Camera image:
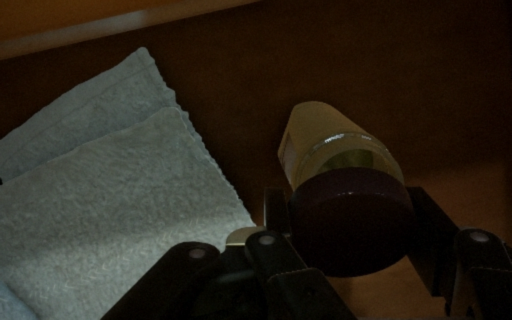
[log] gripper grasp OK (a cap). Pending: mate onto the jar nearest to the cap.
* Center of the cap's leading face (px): (345, 212)
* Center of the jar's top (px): (354, 192)
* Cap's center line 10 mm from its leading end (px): (350, 235)
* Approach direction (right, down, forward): [-0.07, -0.28, 0.96]
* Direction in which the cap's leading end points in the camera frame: [0.00, -0.66, 0.75]
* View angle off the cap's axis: 49 degrees
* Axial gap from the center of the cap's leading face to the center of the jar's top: 12.9 mm
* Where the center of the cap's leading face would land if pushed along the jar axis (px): (336, 199)
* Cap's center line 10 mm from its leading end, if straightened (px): (353, 224)
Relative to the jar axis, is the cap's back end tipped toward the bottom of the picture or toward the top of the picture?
Down
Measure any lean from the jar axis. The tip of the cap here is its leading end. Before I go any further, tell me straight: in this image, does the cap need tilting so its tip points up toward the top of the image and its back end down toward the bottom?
No
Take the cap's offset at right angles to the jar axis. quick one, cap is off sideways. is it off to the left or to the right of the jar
to the left
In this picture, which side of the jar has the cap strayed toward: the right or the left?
It has strayed toward the left.
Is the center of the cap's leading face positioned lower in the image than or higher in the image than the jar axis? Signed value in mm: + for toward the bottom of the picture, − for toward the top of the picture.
2.5
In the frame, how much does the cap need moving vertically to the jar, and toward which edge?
2.5 mm, toward the top edge
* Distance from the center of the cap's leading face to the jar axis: 7.2 mm
